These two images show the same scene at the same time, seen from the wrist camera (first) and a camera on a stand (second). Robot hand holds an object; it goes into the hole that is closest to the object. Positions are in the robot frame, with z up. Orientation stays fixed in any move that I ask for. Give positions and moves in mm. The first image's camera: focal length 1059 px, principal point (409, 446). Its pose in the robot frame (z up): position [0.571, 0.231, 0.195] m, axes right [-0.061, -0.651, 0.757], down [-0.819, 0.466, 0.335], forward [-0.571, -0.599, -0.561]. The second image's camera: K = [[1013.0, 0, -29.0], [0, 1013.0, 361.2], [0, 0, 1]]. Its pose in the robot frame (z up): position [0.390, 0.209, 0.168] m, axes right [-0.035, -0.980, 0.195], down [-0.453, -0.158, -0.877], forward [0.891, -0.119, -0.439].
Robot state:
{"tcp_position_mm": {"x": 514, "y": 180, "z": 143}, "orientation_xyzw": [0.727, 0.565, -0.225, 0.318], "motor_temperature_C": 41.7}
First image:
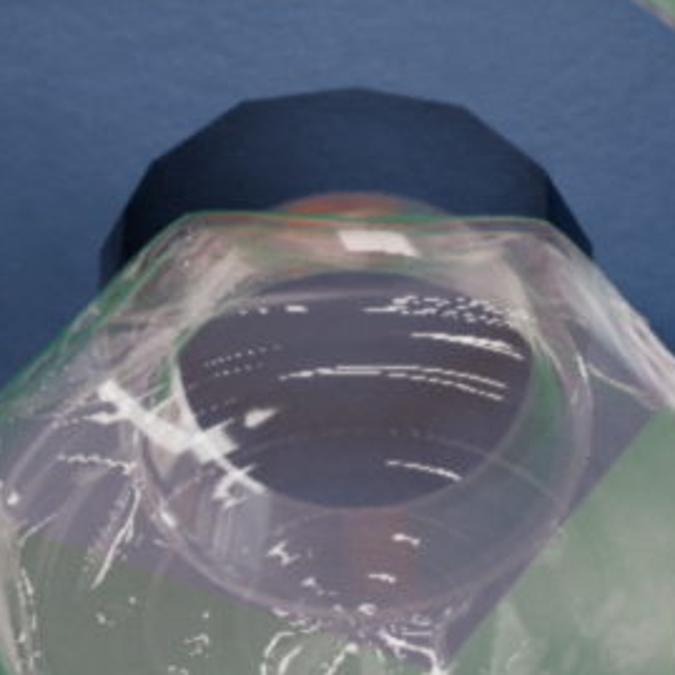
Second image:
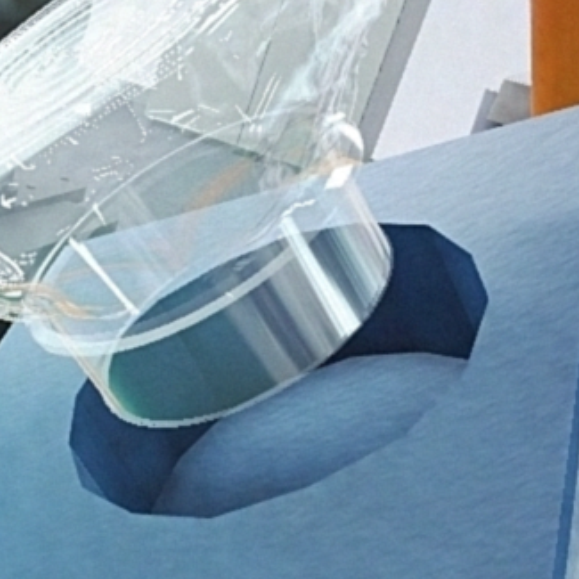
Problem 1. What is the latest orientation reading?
[0.727, 0.565, -0.225, 0.318]
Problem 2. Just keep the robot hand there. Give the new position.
{"x": 514, "y": 180, "z": 143}
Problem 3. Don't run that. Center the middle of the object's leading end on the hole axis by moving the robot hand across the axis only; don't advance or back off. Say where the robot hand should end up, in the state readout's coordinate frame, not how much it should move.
{"x": 514, "y": 180, "z": 143}
